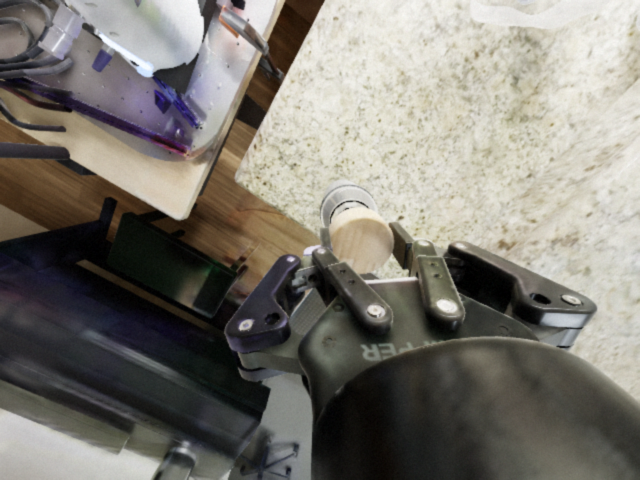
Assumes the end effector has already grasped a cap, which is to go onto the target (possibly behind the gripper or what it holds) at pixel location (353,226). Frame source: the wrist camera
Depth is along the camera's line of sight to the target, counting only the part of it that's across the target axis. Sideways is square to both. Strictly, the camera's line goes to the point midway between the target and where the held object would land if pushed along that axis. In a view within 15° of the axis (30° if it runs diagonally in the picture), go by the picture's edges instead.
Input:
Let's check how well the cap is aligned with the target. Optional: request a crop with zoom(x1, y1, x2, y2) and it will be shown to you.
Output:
zoom(300, 170, 410, 280)
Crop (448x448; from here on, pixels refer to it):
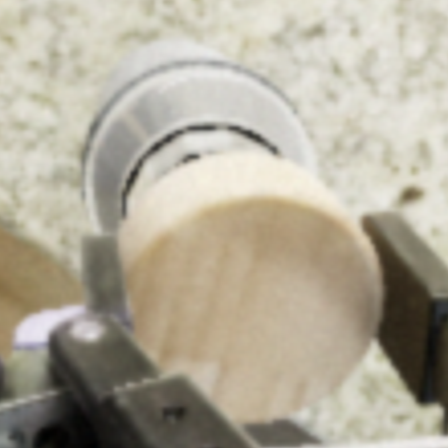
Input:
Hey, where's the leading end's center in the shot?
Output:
[229, 265]
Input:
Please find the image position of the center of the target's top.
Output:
[217, 231]
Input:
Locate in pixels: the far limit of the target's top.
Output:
[249, 310]
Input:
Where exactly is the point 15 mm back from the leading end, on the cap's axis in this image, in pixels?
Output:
[244, 297]
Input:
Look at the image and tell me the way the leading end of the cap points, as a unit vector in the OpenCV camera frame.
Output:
[-0.03, -0.43, 0.90]
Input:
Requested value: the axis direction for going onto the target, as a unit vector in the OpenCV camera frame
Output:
[0.05, -0.31, 0.95]
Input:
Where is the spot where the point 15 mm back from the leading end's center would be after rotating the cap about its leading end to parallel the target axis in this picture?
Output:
[238, 288]
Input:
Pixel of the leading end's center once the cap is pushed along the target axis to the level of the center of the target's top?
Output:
[217, 234]
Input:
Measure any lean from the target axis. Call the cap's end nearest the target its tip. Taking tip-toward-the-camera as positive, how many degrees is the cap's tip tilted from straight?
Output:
8 degrees
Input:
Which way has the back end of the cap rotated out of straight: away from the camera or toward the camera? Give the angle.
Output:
Away from the camera, 8°
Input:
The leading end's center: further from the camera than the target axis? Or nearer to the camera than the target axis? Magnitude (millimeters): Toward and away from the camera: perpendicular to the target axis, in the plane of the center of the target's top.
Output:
0.5 mm further
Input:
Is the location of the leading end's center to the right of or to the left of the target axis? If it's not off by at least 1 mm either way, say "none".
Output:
none
